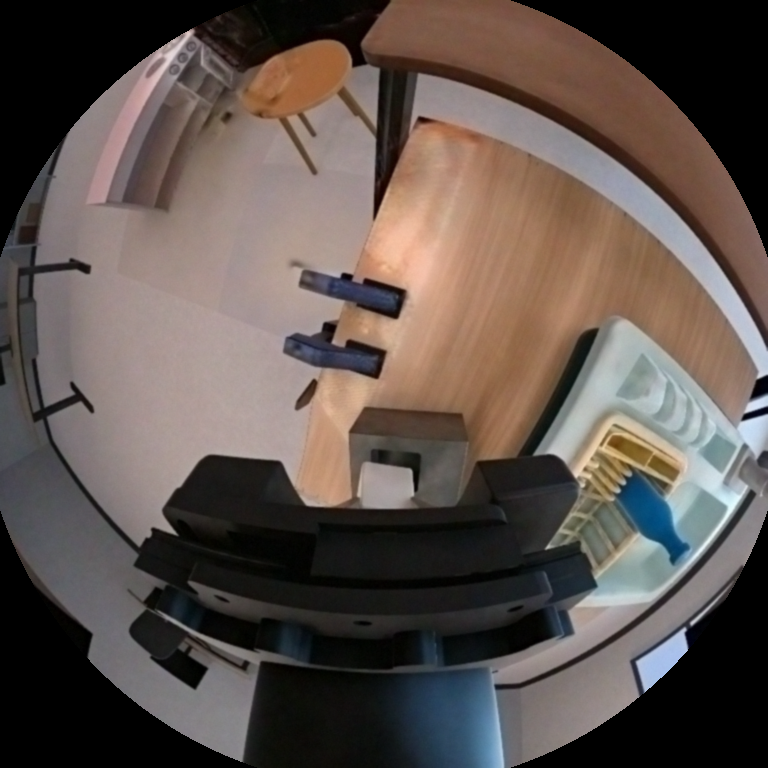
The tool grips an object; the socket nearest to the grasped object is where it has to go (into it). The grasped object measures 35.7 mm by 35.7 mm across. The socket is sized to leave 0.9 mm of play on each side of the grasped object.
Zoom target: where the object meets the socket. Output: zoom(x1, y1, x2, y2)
zoom(330, 420, 460, 550)
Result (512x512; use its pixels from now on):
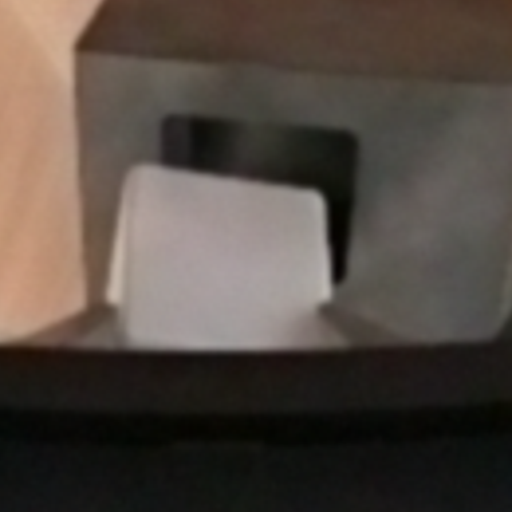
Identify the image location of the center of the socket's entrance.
[255, 203]
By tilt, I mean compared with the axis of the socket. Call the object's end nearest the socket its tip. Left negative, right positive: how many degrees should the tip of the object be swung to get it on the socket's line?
6.7°
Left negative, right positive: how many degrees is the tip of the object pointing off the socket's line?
-6.7°
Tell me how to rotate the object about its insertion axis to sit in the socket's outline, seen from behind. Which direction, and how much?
Counterclockwise, 7.9 degrees
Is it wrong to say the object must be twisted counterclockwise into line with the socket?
No
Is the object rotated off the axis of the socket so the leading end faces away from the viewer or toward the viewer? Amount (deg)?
Away, 14.2 deg
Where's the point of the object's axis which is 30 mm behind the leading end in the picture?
[210, 343]
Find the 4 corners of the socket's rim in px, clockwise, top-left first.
[160, 112], [359, 130], [345, 286], [161, 267]
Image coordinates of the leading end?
[211, 263]
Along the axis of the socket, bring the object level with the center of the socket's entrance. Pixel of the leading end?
[225, 213]
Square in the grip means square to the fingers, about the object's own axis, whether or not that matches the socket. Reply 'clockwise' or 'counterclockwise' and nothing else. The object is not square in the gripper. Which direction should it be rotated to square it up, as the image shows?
counterclockwise
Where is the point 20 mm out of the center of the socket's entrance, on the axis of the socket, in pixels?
[240, 266]
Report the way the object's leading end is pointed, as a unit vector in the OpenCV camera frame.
[0.00, -0.08, 1.00]
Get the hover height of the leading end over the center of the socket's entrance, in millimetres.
16.4 mm
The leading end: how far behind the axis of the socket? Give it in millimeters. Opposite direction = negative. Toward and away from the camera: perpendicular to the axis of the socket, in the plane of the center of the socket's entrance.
4.0
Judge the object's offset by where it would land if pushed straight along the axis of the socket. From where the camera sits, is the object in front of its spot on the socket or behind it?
behind
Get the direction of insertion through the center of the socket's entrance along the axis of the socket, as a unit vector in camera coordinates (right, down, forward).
[0.17, -0.29, 0.94]
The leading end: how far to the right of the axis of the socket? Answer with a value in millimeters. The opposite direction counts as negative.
-5.2
